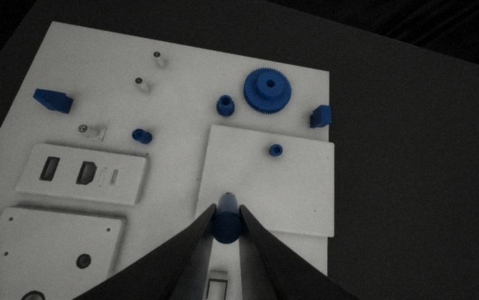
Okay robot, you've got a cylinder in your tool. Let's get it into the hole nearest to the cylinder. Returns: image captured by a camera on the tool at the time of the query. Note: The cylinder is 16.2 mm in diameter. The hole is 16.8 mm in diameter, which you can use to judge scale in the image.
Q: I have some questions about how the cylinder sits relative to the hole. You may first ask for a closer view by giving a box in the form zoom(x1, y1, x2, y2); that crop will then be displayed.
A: zoom(170, 160, 270, 260)
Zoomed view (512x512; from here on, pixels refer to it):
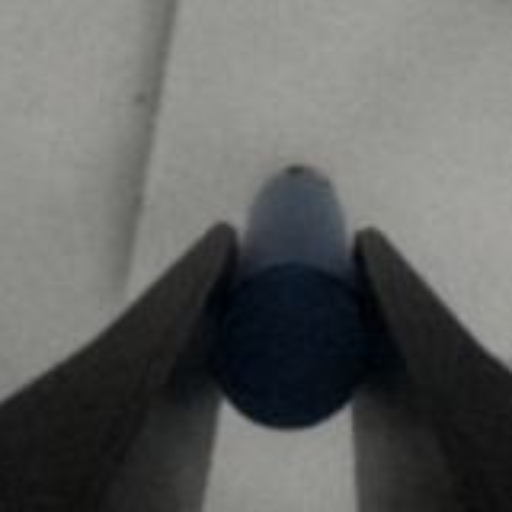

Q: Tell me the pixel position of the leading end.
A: (296, 222)

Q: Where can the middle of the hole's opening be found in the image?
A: (296, 208)

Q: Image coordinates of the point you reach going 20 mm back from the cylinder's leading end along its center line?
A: (294, 258)

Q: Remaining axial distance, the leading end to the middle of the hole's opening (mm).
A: Can't tell exactly when looking along the axis: probably 24 to 41 mm. A side view would help.

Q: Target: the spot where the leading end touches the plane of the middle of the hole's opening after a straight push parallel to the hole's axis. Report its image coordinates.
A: (295, 197)

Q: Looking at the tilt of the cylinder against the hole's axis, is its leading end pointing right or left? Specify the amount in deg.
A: 1 degree right

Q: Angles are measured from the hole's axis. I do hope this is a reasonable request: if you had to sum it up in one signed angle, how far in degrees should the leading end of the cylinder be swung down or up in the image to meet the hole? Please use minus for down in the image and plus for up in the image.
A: -4°

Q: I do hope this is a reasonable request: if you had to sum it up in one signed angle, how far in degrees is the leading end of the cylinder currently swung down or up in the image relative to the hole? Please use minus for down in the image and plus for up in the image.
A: +4°

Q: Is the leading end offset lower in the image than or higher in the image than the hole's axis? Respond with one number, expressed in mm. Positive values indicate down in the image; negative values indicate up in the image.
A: -2.1

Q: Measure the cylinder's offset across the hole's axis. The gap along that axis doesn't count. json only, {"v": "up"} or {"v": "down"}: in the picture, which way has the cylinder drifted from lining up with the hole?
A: {"v": "up"}
